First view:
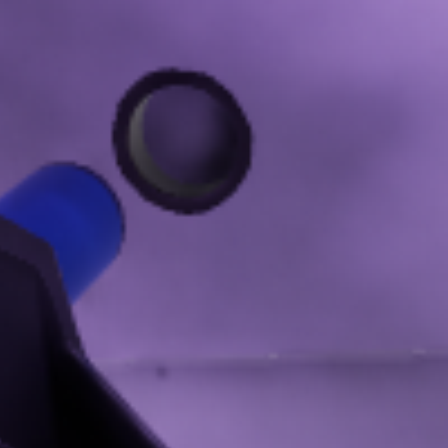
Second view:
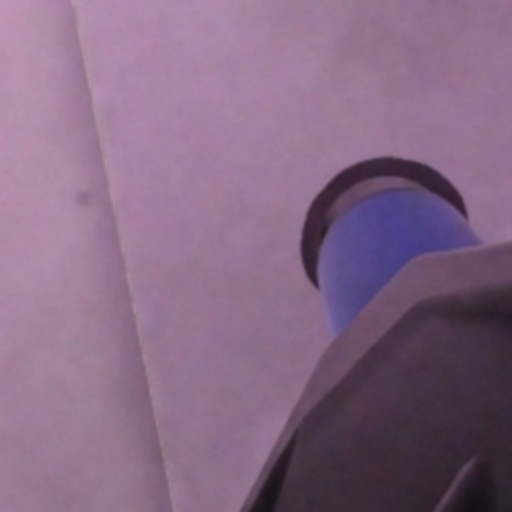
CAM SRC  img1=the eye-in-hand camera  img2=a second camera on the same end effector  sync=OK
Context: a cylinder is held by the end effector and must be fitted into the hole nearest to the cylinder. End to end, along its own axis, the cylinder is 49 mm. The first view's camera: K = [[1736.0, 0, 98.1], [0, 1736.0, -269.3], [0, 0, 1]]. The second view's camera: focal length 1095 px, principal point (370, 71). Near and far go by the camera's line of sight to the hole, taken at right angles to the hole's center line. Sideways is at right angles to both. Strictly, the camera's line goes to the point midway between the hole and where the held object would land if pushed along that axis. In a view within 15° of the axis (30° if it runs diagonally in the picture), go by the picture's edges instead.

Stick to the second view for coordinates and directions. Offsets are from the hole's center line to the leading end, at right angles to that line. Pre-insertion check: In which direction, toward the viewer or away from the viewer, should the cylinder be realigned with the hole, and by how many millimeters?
Away from the viewer, 8.3 mm

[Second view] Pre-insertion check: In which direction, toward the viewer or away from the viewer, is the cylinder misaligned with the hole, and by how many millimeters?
Toward the viewer, 8.3 mm
